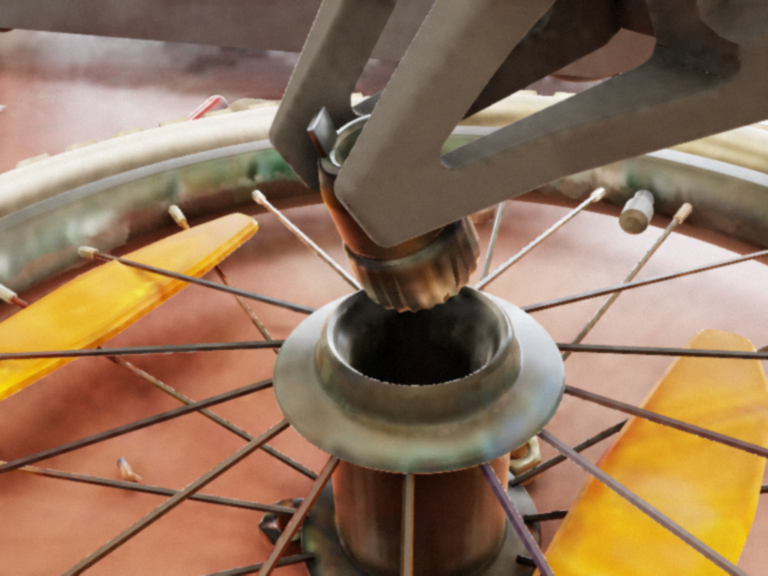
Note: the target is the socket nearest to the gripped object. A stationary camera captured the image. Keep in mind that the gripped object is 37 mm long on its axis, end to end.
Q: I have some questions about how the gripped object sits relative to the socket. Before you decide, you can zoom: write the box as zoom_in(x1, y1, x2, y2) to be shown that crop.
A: zoom_in(180, 0, 620, 440)
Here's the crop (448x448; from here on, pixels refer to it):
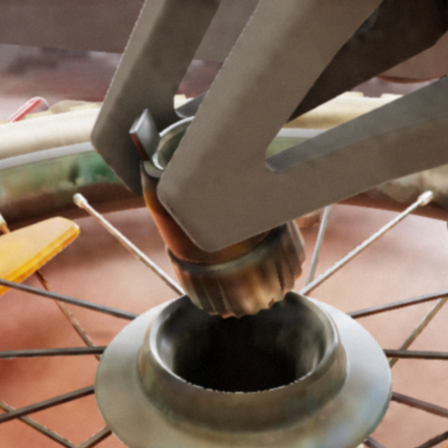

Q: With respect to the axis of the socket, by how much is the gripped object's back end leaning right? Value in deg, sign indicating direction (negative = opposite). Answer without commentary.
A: -17

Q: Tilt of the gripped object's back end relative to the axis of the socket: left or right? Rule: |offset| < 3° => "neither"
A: left

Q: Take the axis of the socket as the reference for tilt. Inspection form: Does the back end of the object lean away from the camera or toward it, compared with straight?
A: The back end leans 13° toward the camera.

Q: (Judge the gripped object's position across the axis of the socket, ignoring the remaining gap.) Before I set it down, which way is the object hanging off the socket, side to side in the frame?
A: Right

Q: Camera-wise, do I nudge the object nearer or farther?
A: nearer
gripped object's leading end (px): [247, 274]
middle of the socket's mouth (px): [241, 332]
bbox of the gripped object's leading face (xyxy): [191, 231, 307, 321]
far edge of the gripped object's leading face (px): [243, 234]
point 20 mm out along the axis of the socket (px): [239, 243]
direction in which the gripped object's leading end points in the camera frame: [0.34, 0.65, 0.68]

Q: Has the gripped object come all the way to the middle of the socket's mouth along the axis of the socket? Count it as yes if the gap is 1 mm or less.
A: no
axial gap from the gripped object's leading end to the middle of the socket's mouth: 12.5 mm
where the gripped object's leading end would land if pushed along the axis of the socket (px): [248, 328]
